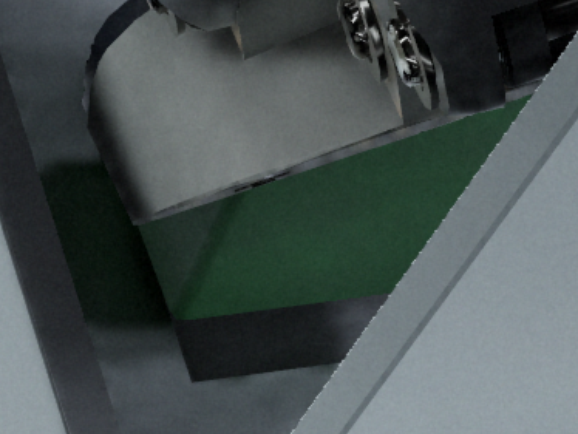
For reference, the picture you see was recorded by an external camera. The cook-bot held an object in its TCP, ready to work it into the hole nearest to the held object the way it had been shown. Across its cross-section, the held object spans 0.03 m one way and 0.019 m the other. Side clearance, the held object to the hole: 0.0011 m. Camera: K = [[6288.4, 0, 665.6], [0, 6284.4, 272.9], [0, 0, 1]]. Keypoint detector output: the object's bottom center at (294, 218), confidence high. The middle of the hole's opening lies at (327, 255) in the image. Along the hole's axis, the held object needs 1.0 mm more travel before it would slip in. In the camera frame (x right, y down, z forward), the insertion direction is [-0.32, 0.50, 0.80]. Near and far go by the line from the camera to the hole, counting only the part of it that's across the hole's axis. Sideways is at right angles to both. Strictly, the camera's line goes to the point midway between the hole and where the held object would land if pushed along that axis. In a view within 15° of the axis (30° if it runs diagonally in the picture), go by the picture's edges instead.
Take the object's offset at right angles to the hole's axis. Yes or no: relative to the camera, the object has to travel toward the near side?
Yes

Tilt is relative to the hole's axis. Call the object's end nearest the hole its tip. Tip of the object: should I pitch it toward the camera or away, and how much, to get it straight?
Away, 3°

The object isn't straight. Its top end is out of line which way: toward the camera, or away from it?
away

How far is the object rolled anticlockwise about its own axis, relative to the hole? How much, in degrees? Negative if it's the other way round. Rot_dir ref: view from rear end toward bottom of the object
1

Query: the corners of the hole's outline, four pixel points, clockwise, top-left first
(121, 172), (460, 132), (532, 338), (190, 384)

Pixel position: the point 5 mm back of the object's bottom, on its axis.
(310, 185)

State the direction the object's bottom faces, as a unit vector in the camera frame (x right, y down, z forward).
[-0.32, 0.55, 0.77]

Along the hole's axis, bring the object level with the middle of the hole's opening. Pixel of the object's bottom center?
(291, 224)

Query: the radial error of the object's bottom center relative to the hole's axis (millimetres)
4
